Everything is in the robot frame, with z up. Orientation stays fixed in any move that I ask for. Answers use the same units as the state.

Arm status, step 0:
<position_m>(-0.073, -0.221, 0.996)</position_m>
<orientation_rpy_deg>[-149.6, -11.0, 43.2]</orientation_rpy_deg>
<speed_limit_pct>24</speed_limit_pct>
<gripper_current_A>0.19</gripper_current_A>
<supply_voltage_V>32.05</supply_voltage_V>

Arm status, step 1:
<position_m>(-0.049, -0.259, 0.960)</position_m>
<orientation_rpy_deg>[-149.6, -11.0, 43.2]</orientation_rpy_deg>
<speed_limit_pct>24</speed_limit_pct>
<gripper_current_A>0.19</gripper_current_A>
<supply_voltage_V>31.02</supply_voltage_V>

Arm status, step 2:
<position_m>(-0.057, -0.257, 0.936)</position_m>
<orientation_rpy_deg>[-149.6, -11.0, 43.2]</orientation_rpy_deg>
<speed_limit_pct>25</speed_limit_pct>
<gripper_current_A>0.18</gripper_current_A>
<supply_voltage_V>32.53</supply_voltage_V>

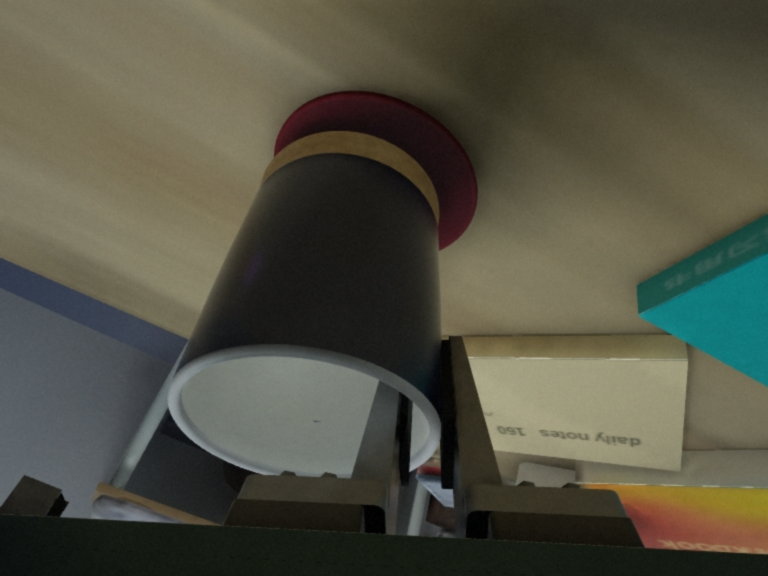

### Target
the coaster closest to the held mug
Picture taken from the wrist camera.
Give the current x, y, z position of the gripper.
(-0.057, -0.257, 0.936)

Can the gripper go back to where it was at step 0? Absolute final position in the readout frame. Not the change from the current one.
(-0.073, -0.221, 0.996)

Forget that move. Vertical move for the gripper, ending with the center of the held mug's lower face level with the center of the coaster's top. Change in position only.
(0.000, 0.000, -0.012)

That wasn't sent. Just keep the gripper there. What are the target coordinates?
(-0.057, -0.257, 0.936)
